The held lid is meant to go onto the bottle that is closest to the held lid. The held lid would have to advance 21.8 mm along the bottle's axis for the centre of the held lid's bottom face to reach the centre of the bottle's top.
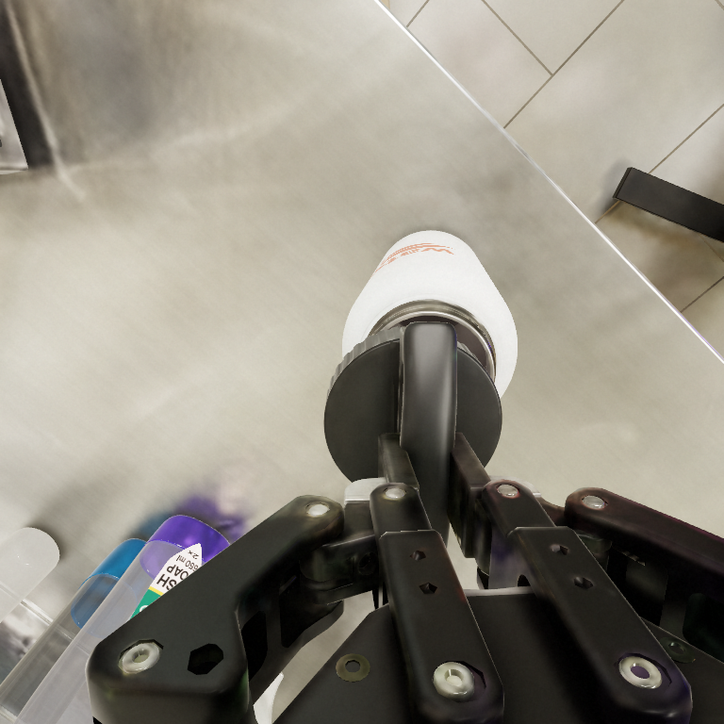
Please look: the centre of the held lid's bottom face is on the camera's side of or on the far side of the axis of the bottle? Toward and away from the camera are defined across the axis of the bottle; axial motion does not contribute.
Far side
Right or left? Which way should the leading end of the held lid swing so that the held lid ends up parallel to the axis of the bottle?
Right
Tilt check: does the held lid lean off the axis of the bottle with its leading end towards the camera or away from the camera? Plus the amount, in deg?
3° away
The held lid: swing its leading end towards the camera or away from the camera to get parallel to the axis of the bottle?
Towards
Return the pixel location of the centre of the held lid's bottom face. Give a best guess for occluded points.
(408, 406)
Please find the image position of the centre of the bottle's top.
(427, 375)
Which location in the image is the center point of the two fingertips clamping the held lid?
(419, 459)
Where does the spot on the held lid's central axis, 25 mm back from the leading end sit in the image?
(414, 429)
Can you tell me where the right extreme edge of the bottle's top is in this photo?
(495, 379)
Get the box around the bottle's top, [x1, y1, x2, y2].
[361, 311, 494, 434]
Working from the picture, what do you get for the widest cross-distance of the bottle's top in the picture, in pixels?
133
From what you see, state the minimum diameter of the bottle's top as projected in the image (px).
123
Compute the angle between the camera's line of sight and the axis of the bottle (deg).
20
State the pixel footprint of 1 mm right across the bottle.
2.2
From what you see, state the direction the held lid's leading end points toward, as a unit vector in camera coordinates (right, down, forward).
[-0.01, -0.27, 0.96]
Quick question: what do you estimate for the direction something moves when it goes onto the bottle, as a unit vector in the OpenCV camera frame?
[0.12, -0.32, 0.94]
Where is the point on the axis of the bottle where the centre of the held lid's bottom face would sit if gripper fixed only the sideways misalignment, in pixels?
(427, 393)
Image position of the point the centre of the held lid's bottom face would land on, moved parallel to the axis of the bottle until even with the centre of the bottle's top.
(410, 387)
